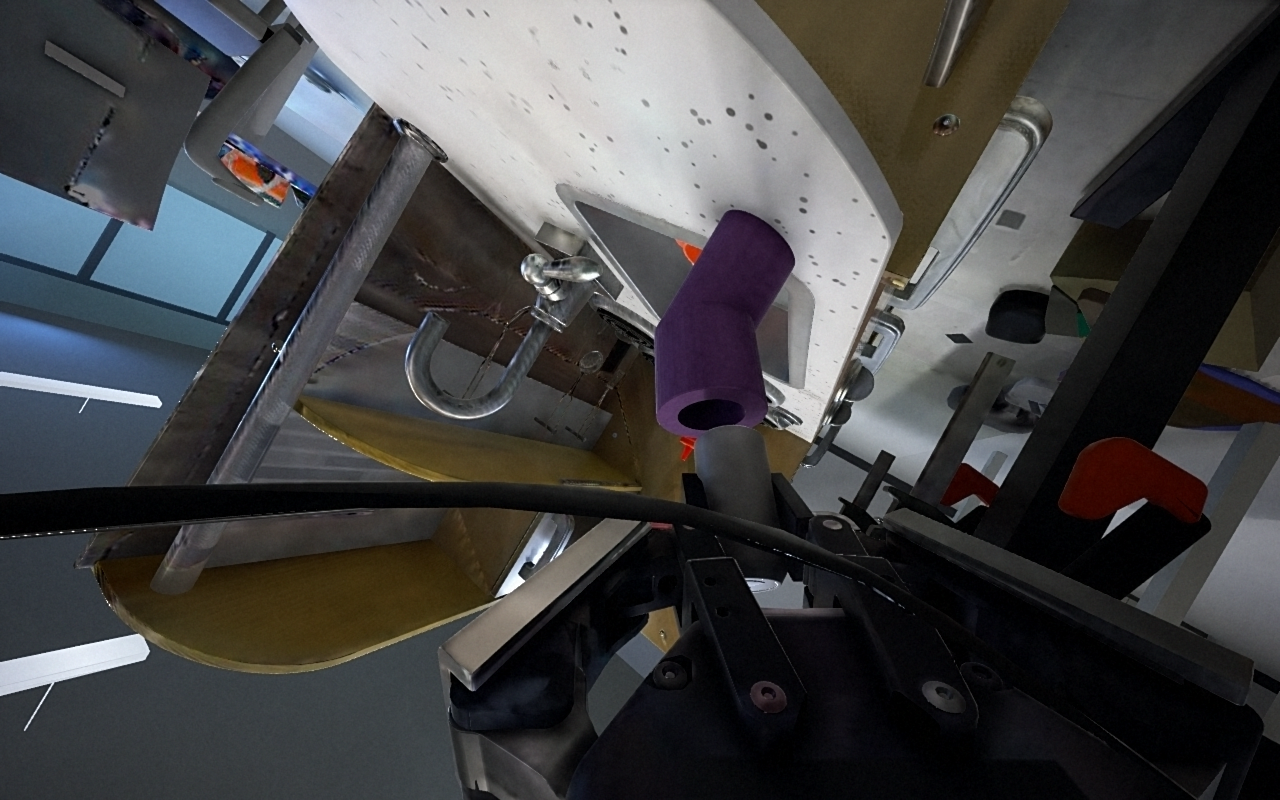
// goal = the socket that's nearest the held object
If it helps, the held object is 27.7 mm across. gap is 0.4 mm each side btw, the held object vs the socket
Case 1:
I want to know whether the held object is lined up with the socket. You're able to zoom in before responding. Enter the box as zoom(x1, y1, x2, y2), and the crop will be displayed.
zoom(520, 340, 850, 670)
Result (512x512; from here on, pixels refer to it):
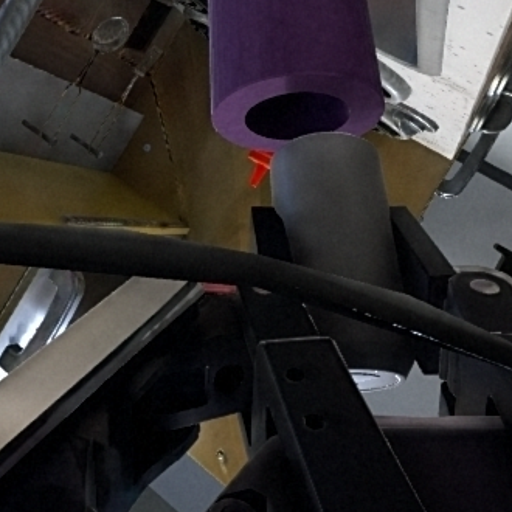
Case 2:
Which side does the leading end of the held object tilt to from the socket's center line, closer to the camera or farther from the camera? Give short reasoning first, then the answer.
If it were straight, the held object would be seen about 67° from end-on
It's seen about 60° from end-on
Its tail end leans 67 - 60 = 7° closer to the camera, so its leading end points farther from the camera
Answer: farther
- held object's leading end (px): (323, 156)
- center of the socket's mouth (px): (297, 117)
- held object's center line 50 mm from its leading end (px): (348, 360)
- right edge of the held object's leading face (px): (377, 151)
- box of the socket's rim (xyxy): [244, 92, 350, 140]
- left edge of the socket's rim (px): (244, 122)
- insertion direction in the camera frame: [0.00, -0.87, 0.49]
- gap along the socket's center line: 13.4 mm
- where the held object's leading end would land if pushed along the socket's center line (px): (317, 110)
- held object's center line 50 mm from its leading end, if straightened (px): (347, 364)
